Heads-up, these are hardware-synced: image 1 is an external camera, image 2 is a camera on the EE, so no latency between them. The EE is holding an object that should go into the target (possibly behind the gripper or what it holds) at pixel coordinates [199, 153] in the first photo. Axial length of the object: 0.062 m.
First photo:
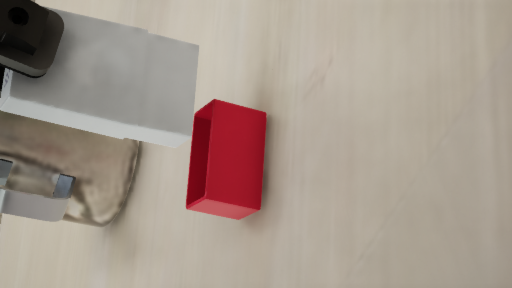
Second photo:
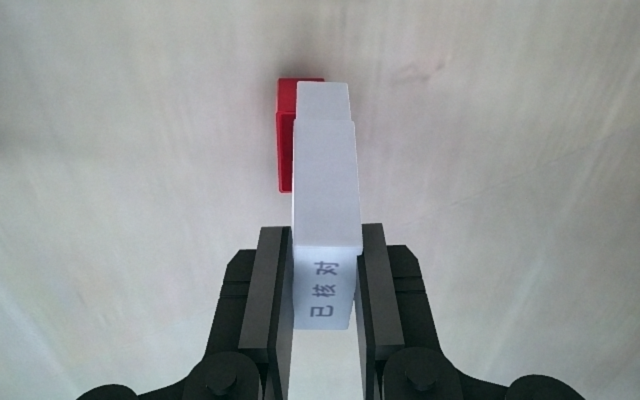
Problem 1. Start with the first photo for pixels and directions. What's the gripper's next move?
Shift the object 18.6 mm toward the bottom of the picture and 2.0 mm toward the viewer. Then guide it straight in.
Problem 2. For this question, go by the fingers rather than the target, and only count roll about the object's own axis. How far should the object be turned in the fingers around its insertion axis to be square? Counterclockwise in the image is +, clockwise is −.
6°
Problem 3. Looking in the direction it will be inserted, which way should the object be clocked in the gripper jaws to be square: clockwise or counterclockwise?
Counterclockwise
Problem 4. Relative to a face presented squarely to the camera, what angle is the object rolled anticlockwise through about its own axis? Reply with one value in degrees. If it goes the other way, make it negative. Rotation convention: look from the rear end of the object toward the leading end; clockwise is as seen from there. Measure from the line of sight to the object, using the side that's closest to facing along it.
22
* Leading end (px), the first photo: (187, 96)
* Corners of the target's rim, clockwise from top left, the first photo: (194, 114), (213, 100), (204, 196), (186, 206)
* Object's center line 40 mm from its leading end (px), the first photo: (76, 71)
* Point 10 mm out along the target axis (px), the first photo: (173, 147)
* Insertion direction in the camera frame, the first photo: [0.88, 0.22, 0.42]
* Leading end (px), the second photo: (319, 129)
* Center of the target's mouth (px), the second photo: (302, 155)
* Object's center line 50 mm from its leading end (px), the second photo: (322, 252)
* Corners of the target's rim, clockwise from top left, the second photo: (278, 113), (326, 113), (322, 191), (281, 191)
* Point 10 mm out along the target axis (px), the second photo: (302, 173)
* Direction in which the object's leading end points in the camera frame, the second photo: [-0.02, -0.71, 0.70]
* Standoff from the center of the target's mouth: 8.9 mm
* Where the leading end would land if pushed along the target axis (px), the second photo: (318, 113)
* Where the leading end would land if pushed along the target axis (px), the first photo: (210, 102)
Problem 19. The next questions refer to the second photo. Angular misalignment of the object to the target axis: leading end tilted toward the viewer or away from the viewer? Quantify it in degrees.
Toward, 1°
